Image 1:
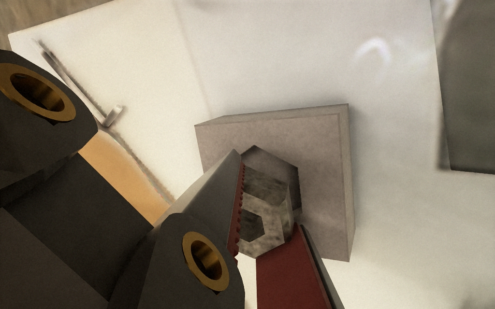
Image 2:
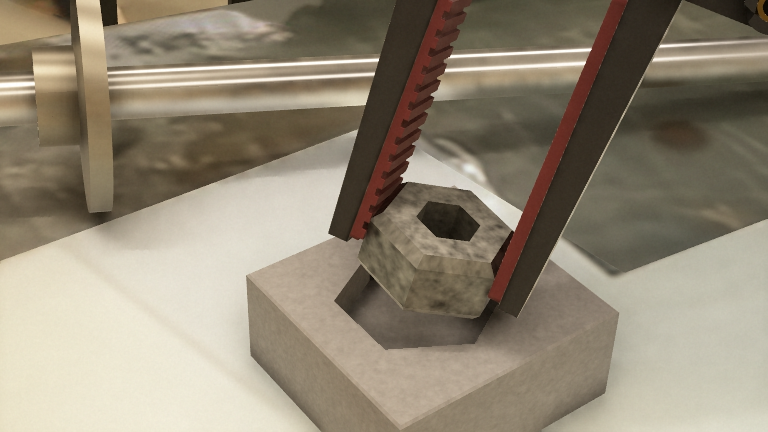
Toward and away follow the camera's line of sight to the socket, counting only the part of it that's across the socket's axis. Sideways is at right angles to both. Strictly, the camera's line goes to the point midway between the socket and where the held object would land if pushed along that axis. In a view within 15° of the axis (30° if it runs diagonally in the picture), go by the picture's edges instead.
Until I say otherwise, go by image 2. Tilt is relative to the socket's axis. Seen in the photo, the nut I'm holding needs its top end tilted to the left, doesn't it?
Yes
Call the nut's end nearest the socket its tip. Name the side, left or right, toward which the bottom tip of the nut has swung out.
left
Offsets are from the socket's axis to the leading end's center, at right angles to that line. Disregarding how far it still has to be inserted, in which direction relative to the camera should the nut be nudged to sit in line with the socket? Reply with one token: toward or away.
away
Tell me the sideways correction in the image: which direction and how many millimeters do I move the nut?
Left, 1.9 mm
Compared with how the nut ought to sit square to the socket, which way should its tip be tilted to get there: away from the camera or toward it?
Away from the camera
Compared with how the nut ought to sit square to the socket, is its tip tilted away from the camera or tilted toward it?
Toward it
